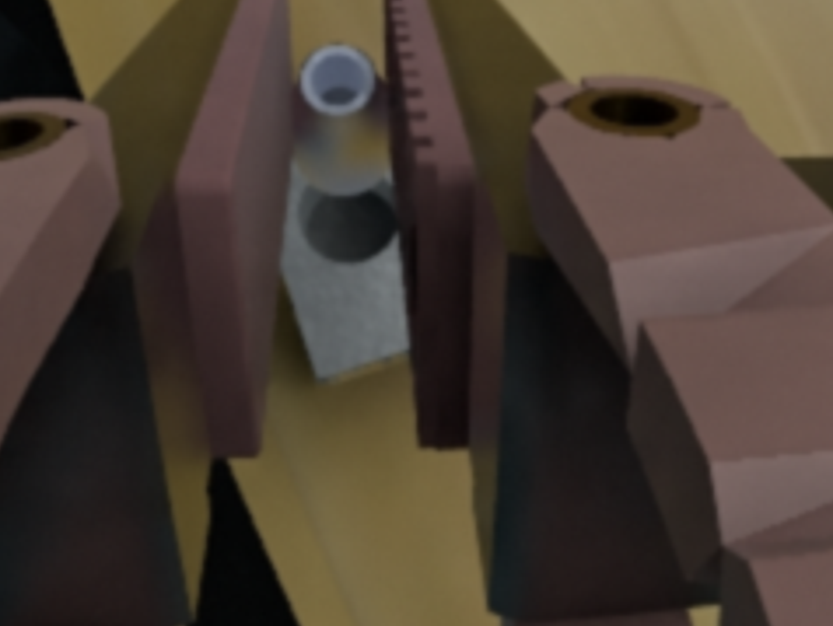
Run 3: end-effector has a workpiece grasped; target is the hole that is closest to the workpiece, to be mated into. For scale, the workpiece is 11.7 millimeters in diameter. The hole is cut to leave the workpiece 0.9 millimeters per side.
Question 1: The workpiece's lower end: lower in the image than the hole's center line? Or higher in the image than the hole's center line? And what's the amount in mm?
Higher, 3.9 mm

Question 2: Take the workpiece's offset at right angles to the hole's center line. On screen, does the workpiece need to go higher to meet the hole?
No

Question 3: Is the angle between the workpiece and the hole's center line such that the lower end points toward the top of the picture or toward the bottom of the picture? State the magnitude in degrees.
0°
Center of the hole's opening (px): (349, 213)
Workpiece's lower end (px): (343, 146)
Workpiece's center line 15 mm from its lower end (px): (340, 110)
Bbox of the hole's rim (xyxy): [298, 163, 400, 263]
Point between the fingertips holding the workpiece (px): (337, 47)
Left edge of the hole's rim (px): (297, 213)
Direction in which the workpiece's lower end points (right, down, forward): [0.02, 0.19, 0.98]
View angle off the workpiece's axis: 14°

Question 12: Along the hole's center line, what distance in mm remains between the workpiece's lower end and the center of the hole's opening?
Unclear from nearly end-on: probably 15 to 30 mm. A side view would help.
